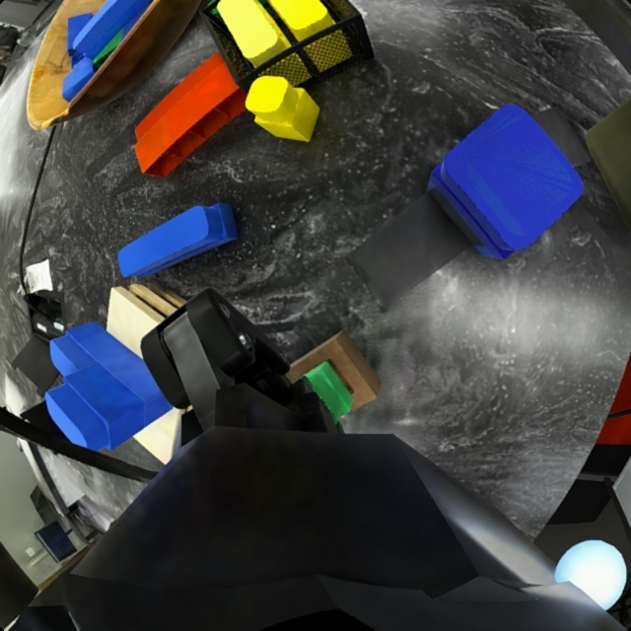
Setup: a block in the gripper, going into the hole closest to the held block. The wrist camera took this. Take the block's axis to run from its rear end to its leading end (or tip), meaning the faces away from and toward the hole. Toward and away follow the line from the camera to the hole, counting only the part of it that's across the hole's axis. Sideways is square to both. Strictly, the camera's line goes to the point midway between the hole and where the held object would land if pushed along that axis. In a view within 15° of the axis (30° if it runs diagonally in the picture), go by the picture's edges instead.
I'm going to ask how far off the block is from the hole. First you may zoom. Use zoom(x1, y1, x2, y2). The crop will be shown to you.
zoom(240, 300, 440, 500)
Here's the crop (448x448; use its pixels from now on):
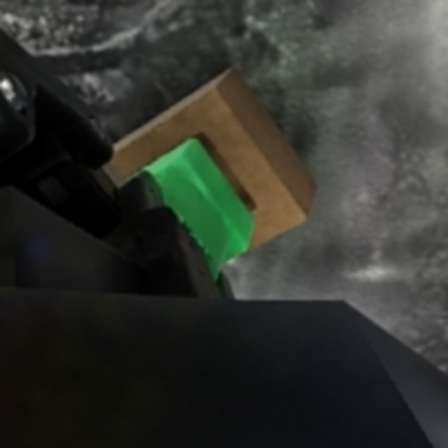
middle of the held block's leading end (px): (141,229)
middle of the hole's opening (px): (157,211)
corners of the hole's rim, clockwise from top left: (67,212), (202,129), (258,207), (119,280)
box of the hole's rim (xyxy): [67, 129, 258, 280]
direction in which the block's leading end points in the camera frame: [0.22, -0.15, 0.96]
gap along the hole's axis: 28.8 mm
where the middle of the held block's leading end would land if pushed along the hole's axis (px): (170,190)
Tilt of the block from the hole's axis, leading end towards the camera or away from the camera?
away
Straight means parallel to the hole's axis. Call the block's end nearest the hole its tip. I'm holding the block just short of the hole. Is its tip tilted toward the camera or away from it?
Away from the camera.
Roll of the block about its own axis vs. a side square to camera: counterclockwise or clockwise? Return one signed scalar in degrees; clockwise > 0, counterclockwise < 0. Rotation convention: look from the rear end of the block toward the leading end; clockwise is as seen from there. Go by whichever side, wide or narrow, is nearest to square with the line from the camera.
+24.3
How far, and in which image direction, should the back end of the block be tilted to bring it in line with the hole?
2.3° to the left
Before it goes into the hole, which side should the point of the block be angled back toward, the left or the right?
It should be angled back toward the right.
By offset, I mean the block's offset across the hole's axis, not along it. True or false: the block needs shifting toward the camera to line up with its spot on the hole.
False
